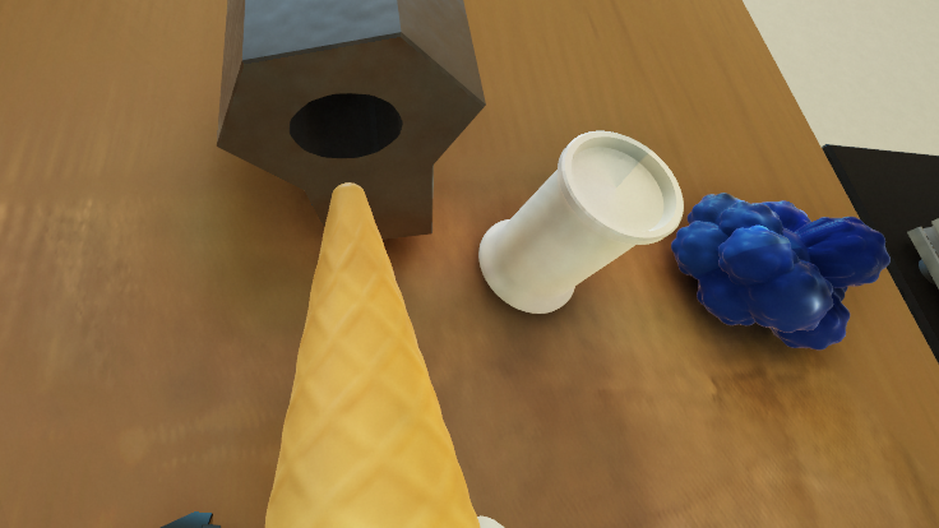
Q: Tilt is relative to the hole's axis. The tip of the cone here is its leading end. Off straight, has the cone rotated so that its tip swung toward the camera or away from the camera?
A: Toward the camera
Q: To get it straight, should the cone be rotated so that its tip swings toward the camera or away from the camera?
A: Away from the camera
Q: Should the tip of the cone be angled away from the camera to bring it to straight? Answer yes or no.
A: yes
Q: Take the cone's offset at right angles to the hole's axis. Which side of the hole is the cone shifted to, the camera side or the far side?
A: The camera side, 8.9 mm.
